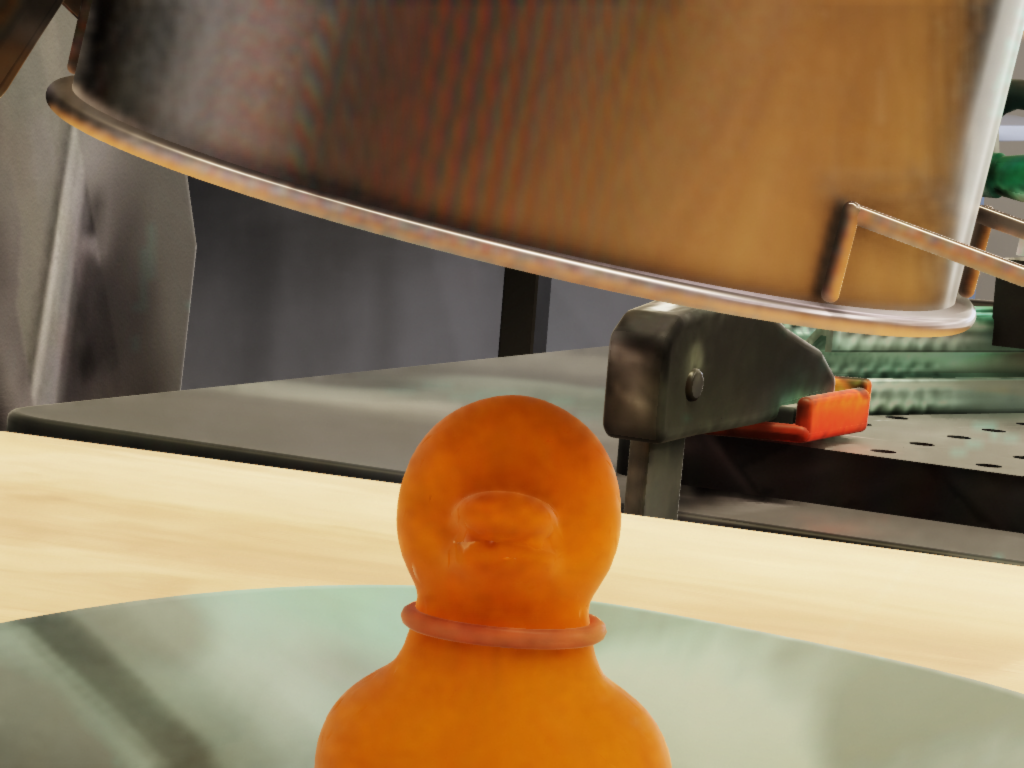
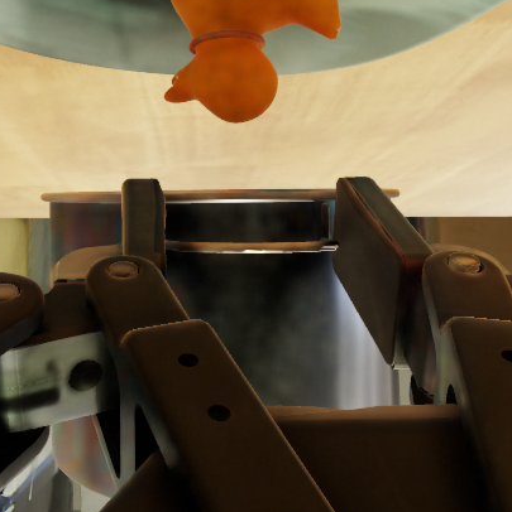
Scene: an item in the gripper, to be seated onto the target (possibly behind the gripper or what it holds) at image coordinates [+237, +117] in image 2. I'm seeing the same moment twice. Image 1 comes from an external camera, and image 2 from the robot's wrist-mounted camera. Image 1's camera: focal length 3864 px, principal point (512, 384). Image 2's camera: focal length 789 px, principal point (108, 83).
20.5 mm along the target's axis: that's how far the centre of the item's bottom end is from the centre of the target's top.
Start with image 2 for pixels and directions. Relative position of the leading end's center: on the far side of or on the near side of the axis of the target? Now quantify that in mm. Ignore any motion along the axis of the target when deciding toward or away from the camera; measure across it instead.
0 mm
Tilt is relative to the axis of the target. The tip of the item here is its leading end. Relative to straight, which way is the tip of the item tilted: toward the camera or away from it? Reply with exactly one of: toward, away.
toward
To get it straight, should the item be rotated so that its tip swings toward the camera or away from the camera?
Away from the camera
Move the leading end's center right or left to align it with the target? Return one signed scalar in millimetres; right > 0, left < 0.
7
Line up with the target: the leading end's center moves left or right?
right
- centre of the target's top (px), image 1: (517, 407)
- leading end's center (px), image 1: (509, 211)
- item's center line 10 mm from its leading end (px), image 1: (532, 115)
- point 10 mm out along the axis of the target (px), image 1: (524, 311)
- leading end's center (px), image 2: (214, 190)
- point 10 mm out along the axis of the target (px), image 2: (239, 152)
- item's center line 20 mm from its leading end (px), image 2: (217, 263)
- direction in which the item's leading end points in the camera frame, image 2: [-0.01, -0.99, 0.13]
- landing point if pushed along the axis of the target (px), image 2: (212, 118)
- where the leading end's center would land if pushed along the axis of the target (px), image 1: (493, 411)
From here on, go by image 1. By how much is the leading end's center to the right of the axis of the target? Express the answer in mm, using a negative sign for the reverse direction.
-2
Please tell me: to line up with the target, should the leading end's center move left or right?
right
